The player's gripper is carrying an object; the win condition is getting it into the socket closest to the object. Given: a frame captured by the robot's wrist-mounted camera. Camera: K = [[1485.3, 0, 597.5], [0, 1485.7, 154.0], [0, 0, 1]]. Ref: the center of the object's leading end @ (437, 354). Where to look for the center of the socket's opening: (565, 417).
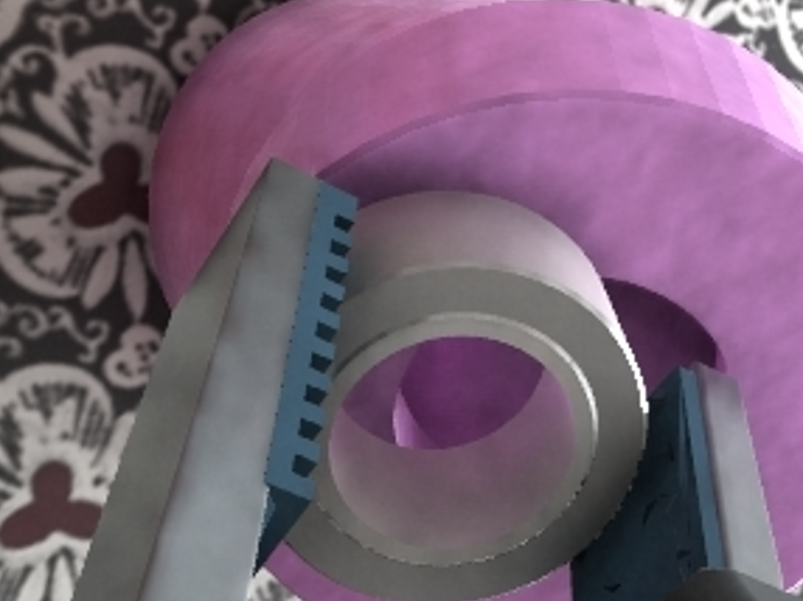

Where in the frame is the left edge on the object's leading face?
(255, 376)
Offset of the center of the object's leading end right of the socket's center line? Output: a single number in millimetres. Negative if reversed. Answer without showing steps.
-14.0
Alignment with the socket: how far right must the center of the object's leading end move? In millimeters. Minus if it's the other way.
+14.0
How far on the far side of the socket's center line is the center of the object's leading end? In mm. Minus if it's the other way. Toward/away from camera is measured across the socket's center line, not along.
-13.7
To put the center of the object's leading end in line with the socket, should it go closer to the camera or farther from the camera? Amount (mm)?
13.7 mm farther
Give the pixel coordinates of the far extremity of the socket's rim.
(570, 543)
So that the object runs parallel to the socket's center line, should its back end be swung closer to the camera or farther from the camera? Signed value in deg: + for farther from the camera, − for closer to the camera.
+8
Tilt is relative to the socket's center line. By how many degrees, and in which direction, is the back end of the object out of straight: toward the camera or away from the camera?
8°, toward the camera
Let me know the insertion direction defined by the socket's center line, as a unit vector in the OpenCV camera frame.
[-0.10, -0.48, 0.87]
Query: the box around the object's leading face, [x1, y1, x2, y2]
[254, 189, 611, 506]
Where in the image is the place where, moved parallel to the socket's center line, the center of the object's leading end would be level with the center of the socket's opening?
(437, 332)
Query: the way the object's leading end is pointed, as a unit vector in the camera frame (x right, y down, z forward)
[-0.18, -0.36, 0.92]
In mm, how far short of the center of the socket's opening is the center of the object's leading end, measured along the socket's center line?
4.2 mm
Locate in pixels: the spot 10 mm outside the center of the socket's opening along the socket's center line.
(572, 473)
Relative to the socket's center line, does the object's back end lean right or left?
right
